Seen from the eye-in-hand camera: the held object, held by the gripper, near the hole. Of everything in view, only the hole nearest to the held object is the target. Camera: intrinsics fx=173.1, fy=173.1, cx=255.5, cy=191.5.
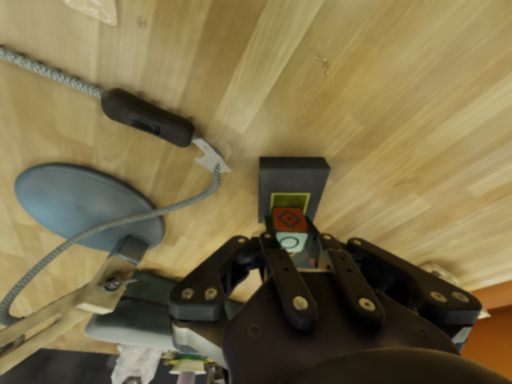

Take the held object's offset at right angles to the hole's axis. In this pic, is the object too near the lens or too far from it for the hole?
Too far

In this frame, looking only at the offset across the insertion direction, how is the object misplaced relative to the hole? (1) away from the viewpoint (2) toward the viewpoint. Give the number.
1

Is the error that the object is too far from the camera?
Yes

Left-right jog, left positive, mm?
-6.4 mm

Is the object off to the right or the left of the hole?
It's off to the left.

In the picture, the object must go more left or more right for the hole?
More right
